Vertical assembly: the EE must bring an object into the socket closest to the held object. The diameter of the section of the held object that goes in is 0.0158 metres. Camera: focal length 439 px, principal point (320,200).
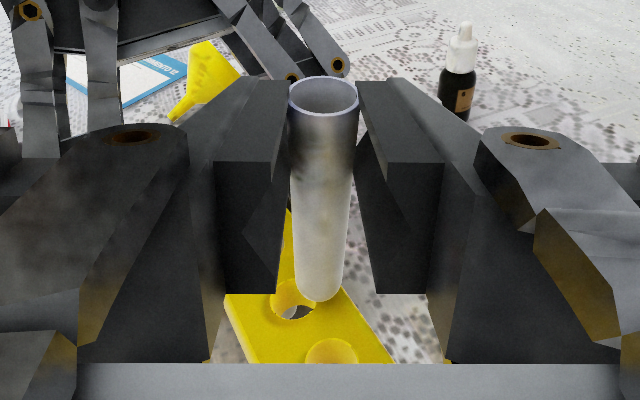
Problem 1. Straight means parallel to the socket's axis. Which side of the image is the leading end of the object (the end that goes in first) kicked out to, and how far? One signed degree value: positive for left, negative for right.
5°
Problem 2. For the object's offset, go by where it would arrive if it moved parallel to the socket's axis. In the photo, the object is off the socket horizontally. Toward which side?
The right side
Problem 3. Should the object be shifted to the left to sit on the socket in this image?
Yes
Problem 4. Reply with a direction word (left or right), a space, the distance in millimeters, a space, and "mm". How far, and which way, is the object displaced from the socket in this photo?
right 9 mm
